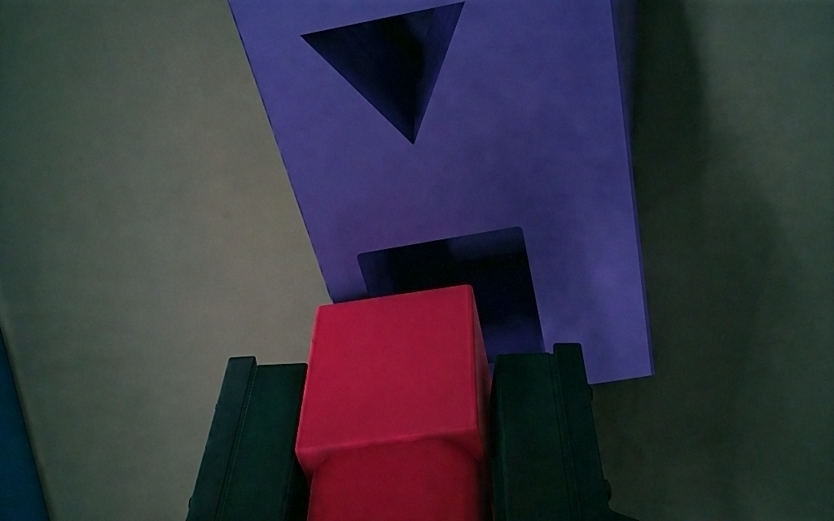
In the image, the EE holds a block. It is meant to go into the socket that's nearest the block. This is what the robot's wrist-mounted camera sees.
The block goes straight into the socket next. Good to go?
No. Move the block 9.2 mm right and 8.6 mm to the near side. Then push it straight in.
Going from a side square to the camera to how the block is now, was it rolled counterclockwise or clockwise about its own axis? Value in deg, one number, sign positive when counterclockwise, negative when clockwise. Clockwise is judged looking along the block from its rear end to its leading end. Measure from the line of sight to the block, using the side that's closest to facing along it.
13
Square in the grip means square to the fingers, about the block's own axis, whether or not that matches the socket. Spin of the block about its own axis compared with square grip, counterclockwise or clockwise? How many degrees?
7° counterclockwise
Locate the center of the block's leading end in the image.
(409, 355)
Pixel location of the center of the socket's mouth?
(454, 306)
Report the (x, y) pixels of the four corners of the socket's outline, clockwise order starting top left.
(355, 254), (521, 225), (546, 354), (394, 377)
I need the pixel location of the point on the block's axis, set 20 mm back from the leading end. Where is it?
(406, 425)
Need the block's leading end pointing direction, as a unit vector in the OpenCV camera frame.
[0.02, -0.58, 0.81]
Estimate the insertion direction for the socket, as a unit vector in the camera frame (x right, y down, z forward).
[0.02, -0.59, 0.81]
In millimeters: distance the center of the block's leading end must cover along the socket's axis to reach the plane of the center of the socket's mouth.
5.4 mm
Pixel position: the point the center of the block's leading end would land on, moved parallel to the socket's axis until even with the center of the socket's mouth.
(409, 338)
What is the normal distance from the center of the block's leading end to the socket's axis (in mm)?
12.6
